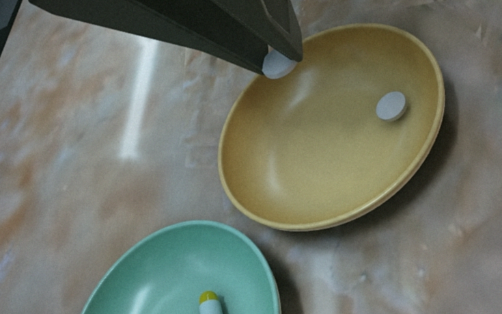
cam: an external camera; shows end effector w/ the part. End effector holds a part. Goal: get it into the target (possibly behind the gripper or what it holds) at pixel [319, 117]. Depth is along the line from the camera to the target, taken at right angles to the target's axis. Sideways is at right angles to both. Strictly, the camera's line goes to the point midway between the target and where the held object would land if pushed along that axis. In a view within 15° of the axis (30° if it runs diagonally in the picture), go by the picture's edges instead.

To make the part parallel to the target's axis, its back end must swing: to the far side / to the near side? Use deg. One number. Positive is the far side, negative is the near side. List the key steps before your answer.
If it were straight, the part would be seen about 51° from end-on
It's seen about 52° from end-on
Its back end leans 52 - 51 = 1° to the far side, so its bottom points to the near side
So: -1
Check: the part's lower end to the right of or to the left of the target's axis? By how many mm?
Right, 0.7 mm
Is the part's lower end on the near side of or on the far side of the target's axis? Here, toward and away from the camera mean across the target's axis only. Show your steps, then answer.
Bottom at (283, 66), target at (319, 117)
Gap along the axis ≈ 43.7 mm
Pushed straight in, it lands at (336, 136)
Its miss has a component of 25.6 px to the near side
Scale that way ≈ 1.83 px/mm
Offset = 25.6 / 1.83 = 14.0 mm
So: Near side
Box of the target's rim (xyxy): [221, 26, 437, 223]
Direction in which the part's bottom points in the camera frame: [0.50, 0.55, 0.67]
